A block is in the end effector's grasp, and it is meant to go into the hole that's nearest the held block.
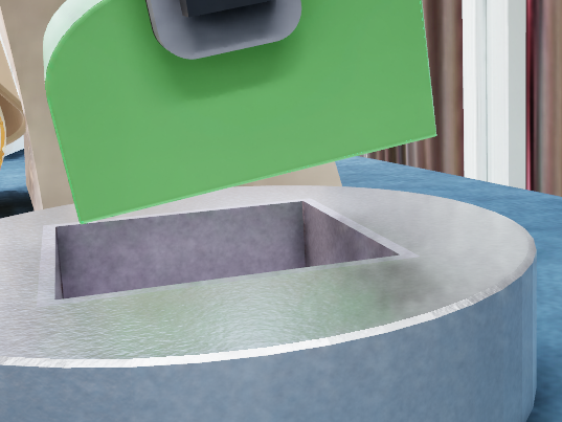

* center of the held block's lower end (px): (228, 140)
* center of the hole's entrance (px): (207, 239)
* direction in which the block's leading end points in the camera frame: [0.15, 0.94, 0.30]

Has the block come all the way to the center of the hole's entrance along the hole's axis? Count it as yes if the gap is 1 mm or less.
no
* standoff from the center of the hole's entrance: 22.4 mm
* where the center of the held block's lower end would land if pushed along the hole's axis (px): (235, 248)

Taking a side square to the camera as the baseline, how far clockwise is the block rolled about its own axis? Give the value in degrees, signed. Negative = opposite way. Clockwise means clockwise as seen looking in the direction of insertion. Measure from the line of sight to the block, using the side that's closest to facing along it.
-10

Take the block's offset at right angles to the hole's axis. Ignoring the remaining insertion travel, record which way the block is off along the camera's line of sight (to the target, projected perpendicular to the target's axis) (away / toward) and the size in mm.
Toward, 10.3 mm

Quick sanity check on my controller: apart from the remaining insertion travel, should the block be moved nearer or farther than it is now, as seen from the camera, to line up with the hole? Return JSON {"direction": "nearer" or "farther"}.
{"direction": "farther"}

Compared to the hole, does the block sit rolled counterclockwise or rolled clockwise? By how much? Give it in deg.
0°

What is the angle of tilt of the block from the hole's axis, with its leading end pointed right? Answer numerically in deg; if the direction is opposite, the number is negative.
7

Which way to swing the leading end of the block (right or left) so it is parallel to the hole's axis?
left

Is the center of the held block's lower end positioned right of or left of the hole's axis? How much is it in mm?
right, 5.8 mm

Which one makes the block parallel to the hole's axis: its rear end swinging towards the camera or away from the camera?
away
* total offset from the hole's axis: 11.8 mm
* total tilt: 11°
